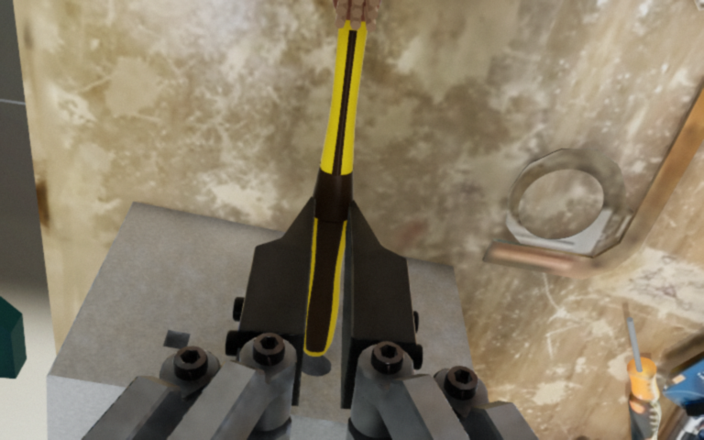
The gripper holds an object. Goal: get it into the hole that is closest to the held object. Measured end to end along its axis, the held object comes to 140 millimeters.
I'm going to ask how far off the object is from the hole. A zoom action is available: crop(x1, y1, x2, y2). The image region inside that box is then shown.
crop(250, 260, 390, 400)
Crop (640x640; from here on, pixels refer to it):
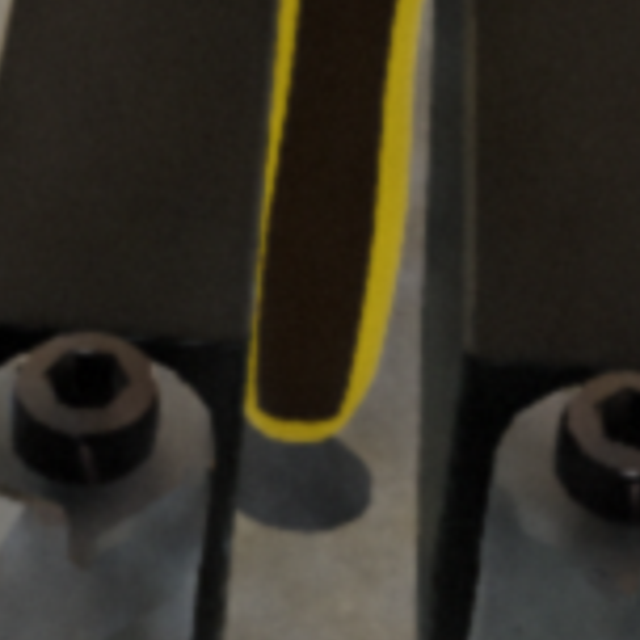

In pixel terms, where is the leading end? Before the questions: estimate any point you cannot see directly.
(294, 427)

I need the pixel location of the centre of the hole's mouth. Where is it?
(290, 475)

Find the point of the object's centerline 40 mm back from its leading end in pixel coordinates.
(338, 56)

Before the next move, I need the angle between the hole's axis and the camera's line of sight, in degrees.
43°

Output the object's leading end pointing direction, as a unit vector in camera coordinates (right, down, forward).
[-0.11, 0.73, 0.68]

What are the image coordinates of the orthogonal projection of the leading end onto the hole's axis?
(294, 463)

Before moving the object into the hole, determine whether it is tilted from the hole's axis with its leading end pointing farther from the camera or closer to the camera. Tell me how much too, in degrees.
farther, 9°

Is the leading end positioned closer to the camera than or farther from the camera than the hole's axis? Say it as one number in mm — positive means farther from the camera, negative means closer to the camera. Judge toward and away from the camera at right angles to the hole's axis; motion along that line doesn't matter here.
3.4

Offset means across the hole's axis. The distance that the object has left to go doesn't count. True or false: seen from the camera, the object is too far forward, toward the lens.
False

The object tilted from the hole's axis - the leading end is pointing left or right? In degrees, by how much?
right, 6°

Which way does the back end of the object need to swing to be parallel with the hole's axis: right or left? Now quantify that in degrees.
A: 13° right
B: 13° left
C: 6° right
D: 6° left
C

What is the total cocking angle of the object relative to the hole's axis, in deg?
11°
